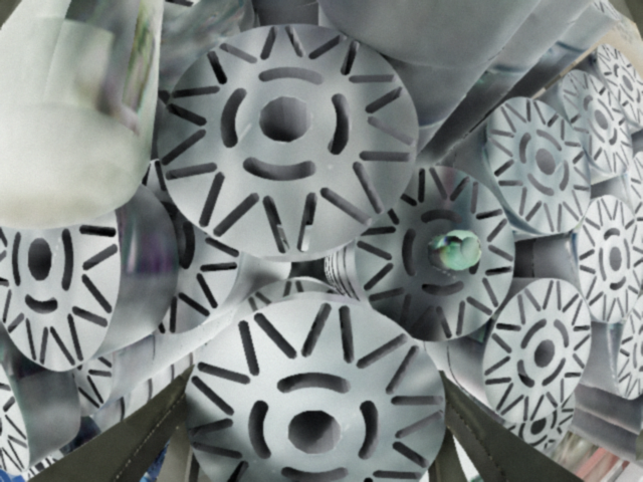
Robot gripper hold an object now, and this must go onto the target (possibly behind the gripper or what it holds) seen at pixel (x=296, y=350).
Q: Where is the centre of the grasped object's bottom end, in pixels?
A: (316, 384)

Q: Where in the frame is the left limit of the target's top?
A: (226, 338)

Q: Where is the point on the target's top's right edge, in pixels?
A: (367, 357)

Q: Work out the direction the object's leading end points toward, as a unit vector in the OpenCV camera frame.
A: [0.00, 0.11, 0.99]

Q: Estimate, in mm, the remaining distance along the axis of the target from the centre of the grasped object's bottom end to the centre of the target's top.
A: 42 mm

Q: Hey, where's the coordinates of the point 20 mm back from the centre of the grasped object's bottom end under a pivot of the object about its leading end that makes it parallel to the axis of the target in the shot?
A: (316, 405)

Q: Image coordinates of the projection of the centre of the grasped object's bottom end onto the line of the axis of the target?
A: (289, 376)

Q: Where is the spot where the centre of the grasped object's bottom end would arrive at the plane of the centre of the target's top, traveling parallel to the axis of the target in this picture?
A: (316, 356)

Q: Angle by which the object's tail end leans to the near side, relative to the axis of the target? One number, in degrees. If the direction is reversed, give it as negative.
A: 1

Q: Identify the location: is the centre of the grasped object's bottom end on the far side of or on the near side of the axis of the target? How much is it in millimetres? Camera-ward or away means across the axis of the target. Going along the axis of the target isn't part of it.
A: 2 mm to the far side

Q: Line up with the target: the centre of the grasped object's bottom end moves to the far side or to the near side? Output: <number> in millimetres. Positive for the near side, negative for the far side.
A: 2

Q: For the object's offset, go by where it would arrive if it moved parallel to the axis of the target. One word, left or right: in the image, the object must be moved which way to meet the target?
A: left

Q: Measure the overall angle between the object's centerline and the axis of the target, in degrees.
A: 1
